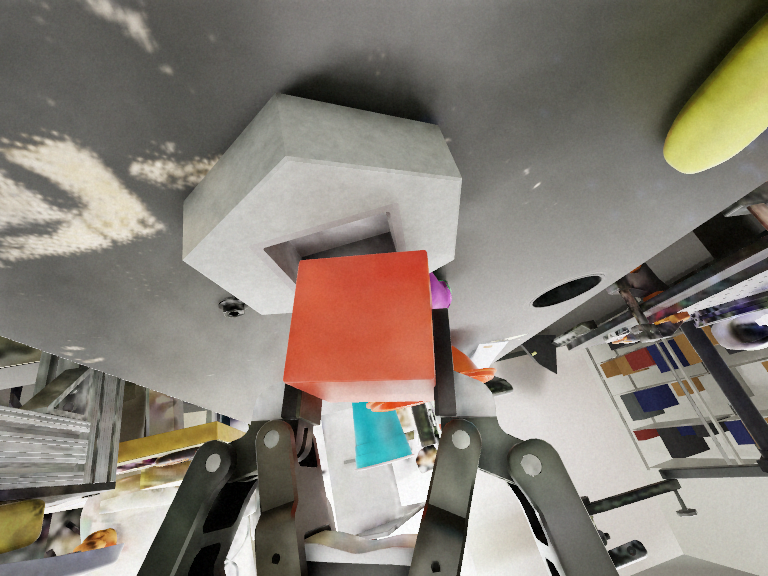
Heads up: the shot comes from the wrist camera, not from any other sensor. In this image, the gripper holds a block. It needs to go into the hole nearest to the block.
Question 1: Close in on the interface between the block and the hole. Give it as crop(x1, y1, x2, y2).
crop(220, 80, 560, 420)
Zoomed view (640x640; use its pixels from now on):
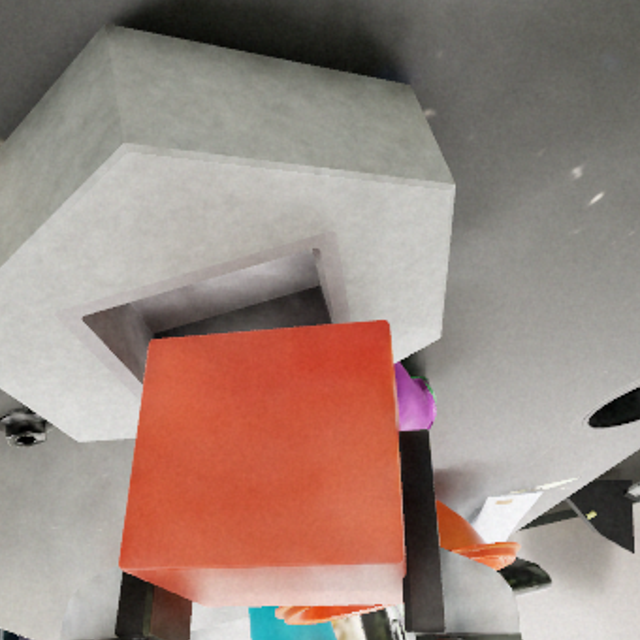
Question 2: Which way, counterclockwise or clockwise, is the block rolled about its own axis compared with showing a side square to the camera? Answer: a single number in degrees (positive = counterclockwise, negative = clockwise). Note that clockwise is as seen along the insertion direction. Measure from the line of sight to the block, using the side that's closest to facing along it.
+12
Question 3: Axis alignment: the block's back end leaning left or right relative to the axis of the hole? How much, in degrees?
Left, 14°
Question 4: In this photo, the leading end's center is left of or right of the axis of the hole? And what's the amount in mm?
Right, 10.6 mm
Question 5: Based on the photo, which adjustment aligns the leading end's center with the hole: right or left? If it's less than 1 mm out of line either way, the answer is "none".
Left
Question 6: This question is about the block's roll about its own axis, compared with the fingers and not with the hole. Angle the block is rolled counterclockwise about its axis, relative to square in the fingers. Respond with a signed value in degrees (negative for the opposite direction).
0
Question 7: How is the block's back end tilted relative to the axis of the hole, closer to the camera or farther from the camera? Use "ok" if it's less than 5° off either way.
ok
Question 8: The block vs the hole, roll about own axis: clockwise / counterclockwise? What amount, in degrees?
Counterclockwise, 1°
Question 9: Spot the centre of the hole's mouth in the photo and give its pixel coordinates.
(230, 340)
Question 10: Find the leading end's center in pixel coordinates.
(288, 382)
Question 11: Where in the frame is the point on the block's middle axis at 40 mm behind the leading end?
(284, 567)
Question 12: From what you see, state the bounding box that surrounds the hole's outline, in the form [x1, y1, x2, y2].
[79, 246, 342, 408]
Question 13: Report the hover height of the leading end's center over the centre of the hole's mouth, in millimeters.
13.8 mm
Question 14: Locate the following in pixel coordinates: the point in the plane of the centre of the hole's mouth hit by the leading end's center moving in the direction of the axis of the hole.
(275, 330)
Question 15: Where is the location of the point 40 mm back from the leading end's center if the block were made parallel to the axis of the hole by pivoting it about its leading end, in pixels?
(334, 561)
